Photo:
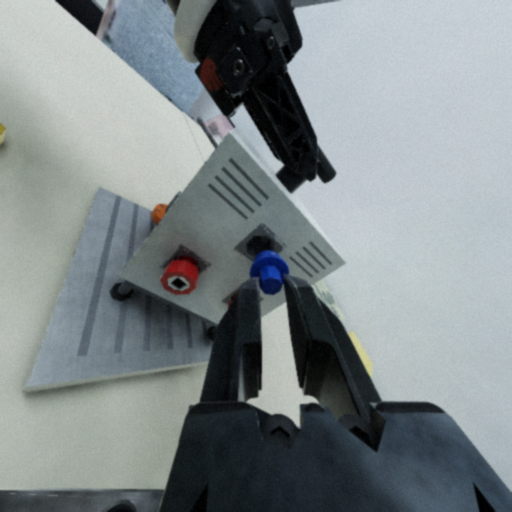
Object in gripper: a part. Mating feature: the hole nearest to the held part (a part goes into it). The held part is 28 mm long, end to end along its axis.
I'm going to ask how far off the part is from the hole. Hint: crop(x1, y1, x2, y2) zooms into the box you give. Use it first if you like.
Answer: crop(210, 230, 320, 340)
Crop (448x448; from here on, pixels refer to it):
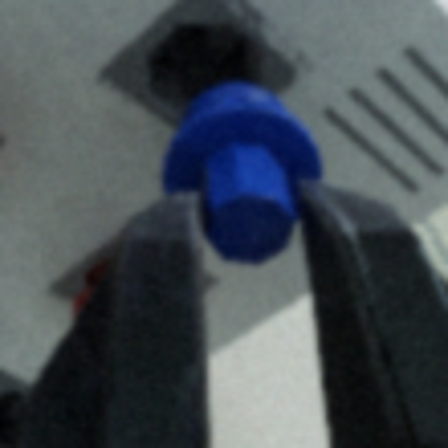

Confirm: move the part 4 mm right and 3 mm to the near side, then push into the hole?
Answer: No. That move goes the wrong way. Swing the part's back end 10° to the far side, pivoting on its leading end. Move the part 4 mm left and 3 mm to the near side. Then push it straight in.
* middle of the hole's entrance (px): [202, 72]
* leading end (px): [234, 127]
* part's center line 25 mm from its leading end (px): [248, 217]
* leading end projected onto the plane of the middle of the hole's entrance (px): [225, 81]
